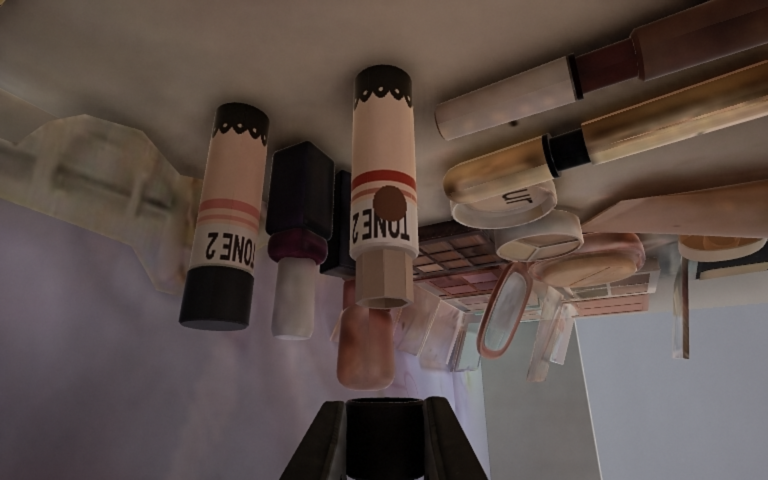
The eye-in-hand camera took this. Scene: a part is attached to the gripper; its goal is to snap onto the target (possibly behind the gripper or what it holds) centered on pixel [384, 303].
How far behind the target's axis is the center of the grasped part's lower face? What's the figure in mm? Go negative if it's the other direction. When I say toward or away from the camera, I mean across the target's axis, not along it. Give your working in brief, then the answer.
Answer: Leading end at (385, 399), target at (384, 303)
Gap along the axis ≈ 23.7 mm
Pushed straight on, it lands at (384, 304)
Its miss has a component of 1.3 px away from the viewer
Scale that way ≈ 0.84 px/mm
Offset = 1.3 / 0.84 = 1.5 mm
Final answer: +1.5
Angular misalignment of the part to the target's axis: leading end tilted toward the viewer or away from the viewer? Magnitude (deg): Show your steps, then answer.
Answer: If it were straight, the part would be seen about 89° from end-on
It's seen about 94° from end-on
Its rear end leans 94 - 89 = 5° away from the viewer, so its leading end points toward the viewer
Final answer: Toward, 5°
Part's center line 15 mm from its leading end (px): (385, 467)
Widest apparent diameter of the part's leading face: 80 px
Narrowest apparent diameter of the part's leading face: 6 px
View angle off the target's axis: 77°
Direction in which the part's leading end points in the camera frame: [-0.01, -0.96, 0.29]
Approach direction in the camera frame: [-0.01, -0.93, 0.36]
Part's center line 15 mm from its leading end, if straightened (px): (385, 468)
